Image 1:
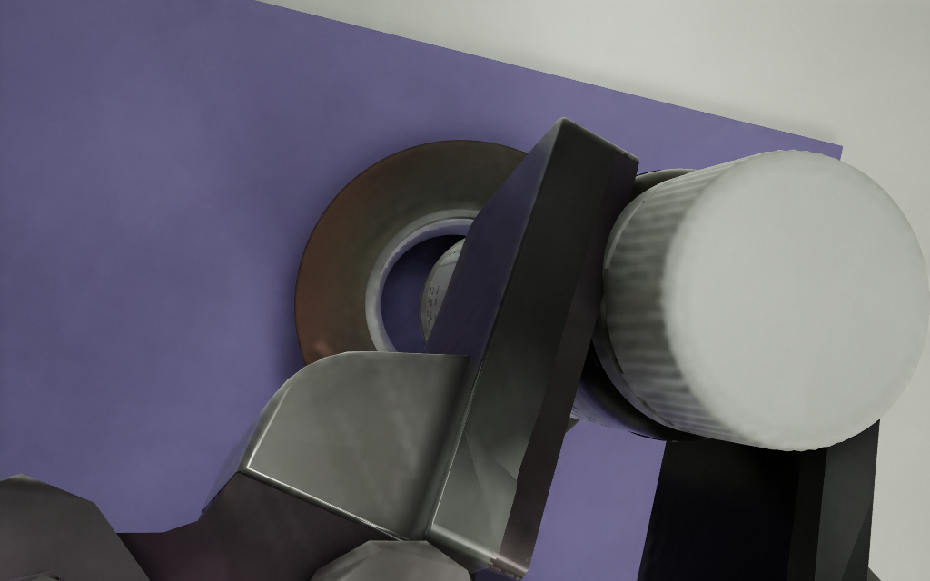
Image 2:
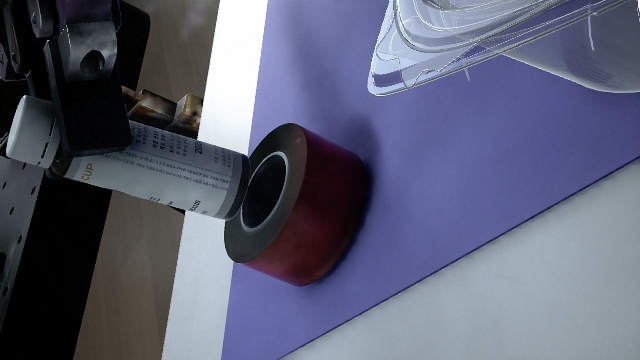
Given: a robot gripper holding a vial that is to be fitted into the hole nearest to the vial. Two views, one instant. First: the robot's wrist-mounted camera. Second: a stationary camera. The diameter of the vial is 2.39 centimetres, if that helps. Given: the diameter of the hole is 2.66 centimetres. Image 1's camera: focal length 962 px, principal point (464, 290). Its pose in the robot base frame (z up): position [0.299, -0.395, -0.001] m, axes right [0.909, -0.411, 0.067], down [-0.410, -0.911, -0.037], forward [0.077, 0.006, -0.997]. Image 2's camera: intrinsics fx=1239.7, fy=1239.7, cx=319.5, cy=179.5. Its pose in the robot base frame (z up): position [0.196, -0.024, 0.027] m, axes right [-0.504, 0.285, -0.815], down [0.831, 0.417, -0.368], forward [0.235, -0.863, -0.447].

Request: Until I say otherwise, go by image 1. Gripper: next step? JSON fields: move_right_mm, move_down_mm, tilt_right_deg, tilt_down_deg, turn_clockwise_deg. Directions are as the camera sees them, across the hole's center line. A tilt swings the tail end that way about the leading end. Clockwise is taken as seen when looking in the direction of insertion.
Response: {"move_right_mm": -4.5, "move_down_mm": -1.4, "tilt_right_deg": -10, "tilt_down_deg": 0, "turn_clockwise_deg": 0}
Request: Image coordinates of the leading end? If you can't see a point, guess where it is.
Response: (495, 312)
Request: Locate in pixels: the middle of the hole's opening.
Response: (462, 303)
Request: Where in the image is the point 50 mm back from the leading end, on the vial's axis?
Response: (636, 306)
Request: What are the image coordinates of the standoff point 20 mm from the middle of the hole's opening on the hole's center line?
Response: (471, 300)
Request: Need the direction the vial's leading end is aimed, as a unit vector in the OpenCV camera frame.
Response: [-0.24, 0.03, 0.97]
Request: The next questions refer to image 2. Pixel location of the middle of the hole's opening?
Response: (263, 191)
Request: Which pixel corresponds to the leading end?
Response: (238, 188)
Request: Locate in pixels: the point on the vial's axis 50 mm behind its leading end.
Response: (98, 149)
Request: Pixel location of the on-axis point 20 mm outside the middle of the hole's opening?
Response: (214, 169)
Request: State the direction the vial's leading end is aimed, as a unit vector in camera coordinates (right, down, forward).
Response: [0.90, 0.26, 0.34]
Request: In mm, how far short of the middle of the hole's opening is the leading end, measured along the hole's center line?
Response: 7 mm
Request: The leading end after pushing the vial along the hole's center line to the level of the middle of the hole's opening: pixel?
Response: (256, 195)
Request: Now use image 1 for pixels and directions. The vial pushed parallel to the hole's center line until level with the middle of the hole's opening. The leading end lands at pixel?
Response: (491, 313)
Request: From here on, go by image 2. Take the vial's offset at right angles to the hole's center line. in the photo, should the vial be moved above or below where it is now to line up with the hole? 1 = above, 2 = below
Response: 1
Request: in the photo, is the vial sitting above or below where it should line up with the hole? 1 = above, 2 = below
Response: 2
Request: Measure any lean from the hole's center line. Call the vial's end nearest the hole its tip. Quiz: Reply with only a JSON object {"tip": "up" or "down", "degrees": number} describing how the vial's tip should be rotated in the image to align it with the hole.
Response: {"tip": "down", "degrees": 7.4}
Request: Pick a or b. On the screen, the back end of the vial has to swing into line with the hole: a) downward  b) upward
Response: b
